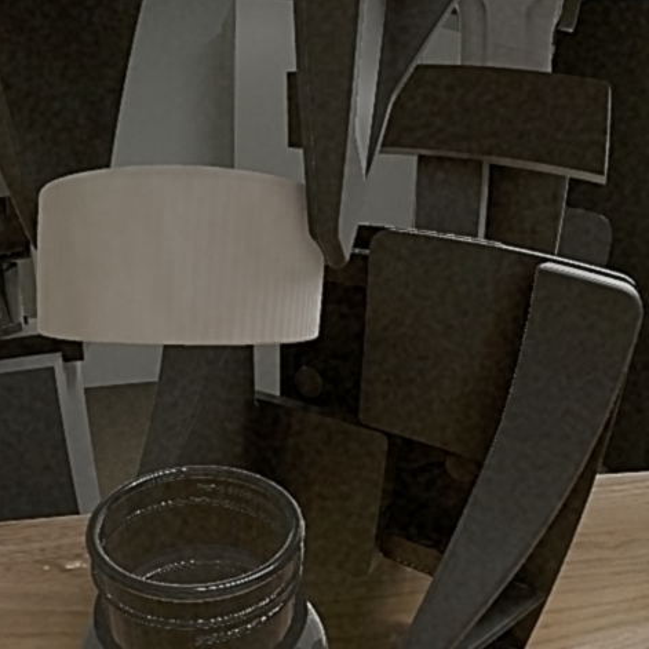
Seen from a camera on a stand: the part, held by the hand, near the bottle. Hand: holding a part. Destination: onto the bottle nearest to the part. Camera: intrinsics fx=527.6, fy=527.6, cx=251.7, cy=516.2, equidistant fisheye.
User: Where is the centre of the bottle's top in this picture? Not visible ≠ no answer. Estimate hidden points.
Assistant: (193, 517)
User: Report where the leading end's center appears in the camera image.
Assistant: (177, 325)
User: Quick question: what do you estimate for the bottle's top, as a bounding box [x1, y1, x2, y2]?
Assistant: [83, 463, 305, 593]
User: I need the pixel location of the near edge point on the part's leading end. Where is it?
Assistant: (179, 345)
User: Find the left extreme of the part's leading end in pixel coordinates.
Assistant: (41, 327)
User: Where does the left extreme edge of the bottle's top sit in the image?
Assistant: (84, 524)
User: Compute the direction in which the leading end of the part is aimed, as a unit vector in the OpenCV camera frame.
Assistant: [-0.07, 0.89, 0.44]
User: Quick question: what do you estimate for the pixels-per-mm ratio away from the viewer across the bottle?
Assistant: 3.8
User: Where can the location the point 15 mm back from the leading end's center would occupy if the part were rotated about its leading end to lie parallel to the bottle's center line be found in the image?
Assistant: (174, 215)
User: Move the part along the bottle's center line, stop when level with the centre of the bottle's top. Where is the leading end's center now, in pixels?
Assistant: (187, 499)
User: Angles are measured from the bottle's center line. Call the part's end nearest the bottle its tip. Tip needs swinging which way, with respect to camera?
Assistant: Away from the camera.
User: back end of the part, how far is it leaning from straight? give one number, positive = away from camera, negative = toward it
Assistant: +8°
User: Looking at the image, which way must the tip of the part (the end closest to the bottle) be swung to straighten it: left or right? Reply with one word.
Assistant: right
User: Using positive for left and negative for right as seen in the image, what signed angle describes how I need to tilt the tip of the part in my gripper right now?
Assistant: -4°
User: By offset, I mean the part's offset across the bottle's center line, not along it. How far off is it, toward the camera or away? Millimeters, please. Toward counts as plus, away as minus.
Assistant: -5.1 mm
